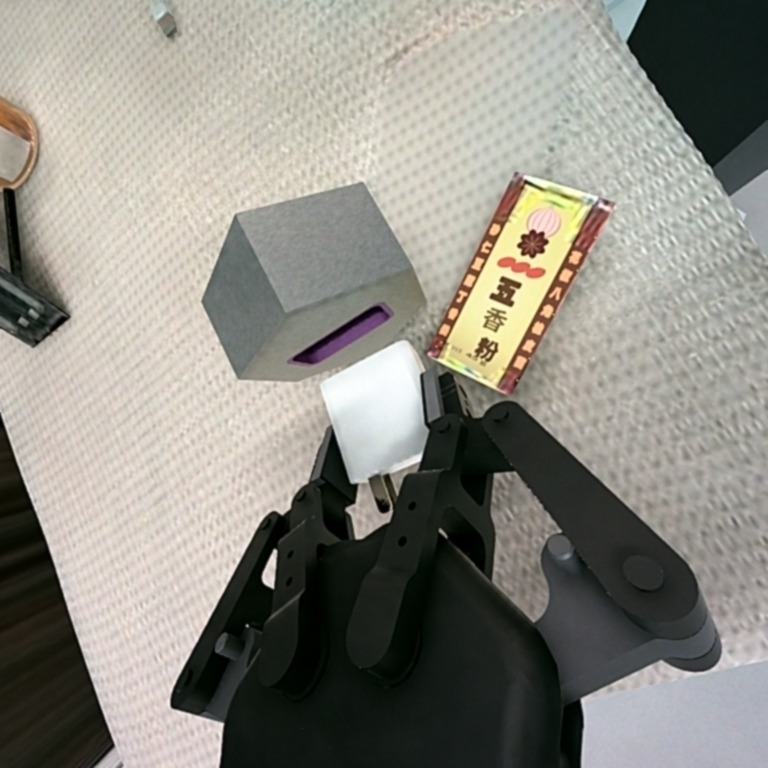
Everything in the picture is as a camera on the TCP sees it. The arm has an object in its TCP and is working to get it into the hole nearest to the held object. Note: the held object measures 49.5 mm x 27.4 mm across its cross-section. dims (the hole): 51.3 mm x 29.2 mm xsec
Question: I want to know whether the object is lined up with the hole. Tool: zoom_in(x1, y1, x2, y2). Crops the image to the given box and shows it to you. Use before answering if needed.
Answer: zoom_in(210, 240, 500, 530)
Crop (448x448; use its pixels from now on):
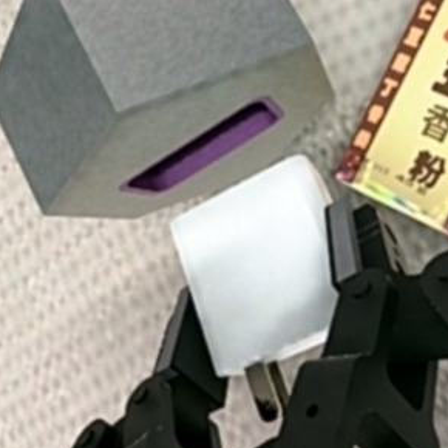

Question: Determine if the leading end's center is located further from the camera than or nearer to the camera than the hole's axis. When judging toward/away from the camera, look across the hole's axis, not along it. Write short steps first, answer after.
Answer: Leading end at (247, 199), hole at (205, 150)
Gap along the axis ≈ 20.6 mm
Pushed straight in, it lands at (219, 147)
Its miss has a component of 3.0 px further from the camera
Scale that way ≈ 0.93 px/mm
Offset = 3.0 / 0.93 = 3.2 mm
Answer: further

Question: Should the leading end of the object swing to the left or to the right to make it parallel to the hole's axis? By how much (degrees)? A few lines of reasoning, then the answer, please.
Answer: Leading end at (247, 199)
50 mm back along its center line: (302, 343)
If it were straight, that would be at (320, 335)
The difference has a component of 18.7 px to the left
At about 3.25 px/mm, that's 18.7 / 3.25 = 5.8 mm
Its rear end leans asin(5.8 / 50) = 7° that way, so its leading end points to the right
Answer: left, 7°

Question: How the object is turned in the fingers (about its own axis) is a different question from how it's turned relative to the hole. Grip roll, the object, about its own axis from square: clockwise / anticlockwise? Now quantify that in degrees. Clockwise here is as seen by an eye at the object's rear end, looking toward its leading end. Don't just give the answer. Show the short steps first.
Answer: Across its leading end, its midline runs from (184, 231) to (313, 165)
Square in the fingers, that would run from (191, 234) to (309, 161)
So it's rolled about 10° clockwise
Answer: clockwise, 10°

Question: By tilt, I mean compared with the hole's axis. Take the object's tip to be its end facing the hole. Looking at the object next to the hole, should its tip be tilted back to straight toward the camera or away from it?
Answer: Its tip should be tilted back toward the camera.

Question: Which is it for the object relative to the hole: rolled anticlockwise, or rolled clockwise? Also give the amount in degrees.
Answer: clockwise, 1°
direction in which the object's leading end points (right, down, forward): [-0.34, -0.87, 0.36]
